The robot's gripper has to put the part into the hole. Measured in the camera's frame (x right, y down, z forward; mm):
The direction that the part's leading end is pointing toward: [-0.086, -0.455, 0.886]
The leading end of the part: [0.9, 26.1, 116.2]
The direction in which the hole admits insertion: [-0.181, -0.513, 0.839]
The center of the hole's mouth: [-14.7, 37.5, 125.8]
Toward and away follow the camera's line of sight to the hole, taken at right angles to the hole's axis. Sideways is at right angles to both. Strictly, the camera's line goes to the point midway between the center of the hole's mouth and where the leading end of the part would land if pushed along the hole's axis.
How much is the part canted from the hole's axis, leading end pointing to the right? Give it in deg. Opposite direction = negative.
5.0

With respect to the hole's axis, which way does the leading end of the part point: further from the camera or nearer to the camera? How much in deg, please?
further, 4.8°

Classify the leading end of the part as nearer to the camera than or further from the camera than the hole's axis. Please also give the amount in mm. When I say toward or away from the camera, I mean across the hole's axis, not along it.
nearer, 13.2 mm

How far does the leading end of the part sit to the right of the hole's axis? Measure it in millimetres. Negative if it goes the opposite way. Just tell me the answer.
16.3
